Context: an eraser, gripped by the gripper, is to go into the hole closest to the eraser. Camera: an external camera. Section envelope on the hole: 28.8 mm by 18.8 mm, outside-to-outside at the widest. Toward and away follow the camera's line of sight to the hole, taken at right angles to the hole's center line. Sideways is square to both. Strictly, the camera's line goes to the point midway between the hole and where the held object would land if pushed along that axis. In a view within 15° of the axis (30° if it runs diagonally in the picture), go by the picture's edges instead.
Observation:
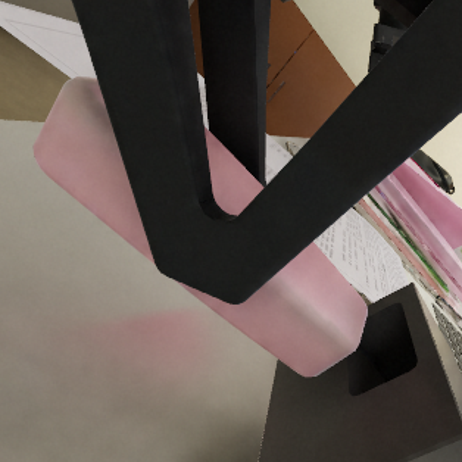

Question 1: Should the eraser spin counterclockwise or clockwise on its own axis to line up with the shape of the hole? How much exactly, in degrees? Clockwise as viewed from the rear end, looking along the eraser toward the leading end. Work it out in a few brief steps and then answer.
Across its leading end, its midline runs from (322, 358) to (367, 328)
Matched to the hole, that would run from (321, 360) to (367, 326)
So it's rolled about 7° clockwise
So: Counterclockwise, 7°
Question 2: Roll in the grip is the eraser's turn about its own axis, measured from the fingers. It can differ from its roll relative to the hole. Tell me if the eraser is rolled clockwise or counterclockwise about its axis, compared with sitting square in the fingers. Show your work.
Across its leading end, its midline runs from (322, 358) to (367, 328)
Square in the fingers, that would run from (321, 360) to (367, 325)
So it's rolled about 8° clockwise
So: Clockwise
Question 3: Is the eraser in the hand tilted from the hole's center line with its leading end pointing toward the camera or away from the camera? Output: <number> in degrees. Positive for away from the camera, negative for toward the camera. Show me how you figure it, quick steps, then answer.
If it were straight, the eraser would be seen about 58° from end-on
It's seen about 71° from end-on
Its rear end leans 71 - 58 = 13° away from the camera, so its leading end points toward the camera
So: -13
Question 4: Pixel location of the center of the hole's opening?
(377, 344)
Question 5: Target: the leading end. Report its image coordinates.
(344, 343)
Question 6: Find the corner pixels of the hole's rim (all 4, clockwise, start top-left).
(346, 328), (400, 300), (419, 366), (349, 399)
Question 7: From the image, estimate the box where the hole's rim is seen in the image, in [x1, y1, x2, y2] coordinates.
[346, 300, 419, 399]
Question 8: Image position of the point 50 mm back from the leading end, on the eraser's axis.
(157, 167)
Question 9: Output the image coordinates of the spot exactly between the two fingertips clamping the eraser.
(229, 265)
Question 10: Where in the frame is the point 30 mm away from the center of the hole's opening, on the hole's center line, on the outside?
(308, 252)
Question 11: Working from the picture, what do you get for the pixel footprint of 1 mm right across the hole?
3.8
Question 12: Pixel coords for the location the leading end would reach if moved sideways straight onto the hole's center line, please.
(364, 327)
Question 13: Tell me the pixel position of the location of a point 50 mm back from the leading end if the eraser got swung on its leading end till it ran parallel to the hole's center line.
(170, 139)
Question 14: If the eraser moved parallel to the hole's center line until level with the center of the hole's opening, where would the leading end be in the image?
(358, 360)
